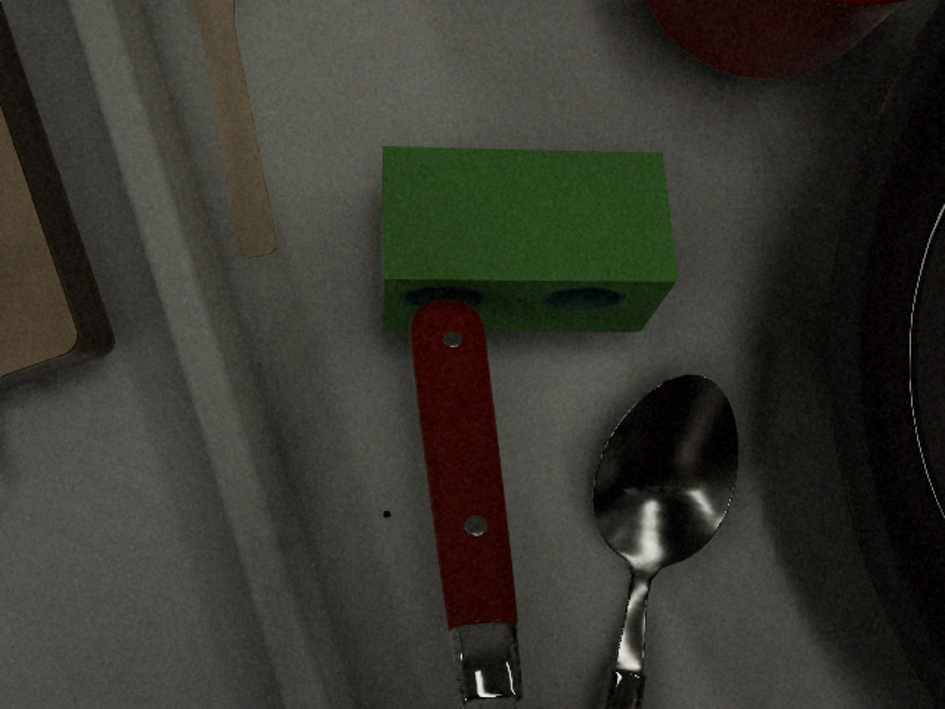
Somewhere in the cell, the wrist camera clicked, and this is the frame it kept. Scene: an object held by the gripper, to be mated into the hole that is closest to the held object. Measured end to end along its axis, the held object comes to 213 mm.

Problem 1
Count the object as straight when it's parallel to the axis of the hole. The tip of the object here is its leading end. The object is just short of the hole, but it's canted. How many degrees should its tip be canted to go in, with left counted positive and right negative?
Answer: -4°

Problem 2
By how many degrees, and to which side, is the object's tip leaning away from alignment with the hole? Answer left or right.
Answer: 4 degrees, left

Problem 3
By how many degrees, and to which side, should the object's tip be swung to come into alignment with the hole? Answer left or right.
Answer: 4 degrees, right

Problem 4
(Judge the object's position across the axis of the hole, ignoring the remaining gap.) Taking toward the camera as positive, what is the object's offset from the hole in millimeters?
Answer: 4 mm

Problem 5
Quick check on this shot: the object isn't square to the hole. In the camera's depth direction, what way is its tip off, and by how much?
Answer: Away from the camera, 19°

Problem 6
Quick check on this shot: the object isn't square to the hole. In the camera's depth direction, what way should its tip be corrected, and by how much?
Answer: Toward the camera, 19°
